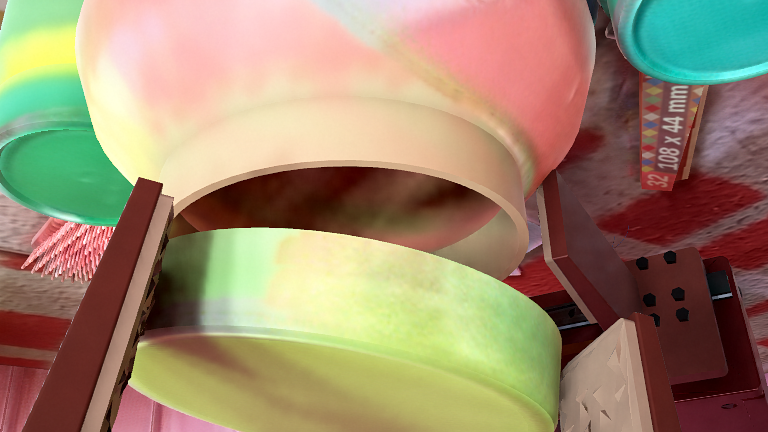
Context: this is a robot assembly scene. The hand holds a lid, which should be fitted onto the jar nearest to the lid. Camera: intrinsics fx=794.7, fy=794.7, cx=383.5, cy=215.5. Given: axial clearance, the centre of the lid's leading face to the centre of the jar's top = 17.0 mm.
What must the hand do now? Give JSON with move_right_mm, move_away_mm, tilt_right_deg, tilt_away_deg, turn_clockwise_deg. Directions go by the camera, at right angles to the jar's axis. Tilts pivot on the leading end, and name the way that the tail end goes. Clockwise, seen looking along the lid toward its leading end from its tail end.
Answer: {"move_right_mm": 0.1, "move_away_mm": 4.0, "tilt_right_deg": 10, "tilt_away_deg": -1, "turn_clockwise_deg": 0}
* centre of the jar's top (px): (343, 257)
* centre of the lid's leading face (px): (343, 327)
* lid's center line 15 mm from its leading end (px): (330, 402)
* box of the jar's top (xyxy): [152, 160, 530, 322]
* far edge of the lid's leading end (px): (344, 385)
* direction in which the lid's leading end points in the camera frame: [0.14, -0.88, 0.46]
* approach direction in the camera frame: [-0.04, -0.88, 0.47]
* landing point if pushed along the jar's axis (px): (342, 249)
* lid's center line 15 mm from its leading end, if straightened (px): (344, 403)
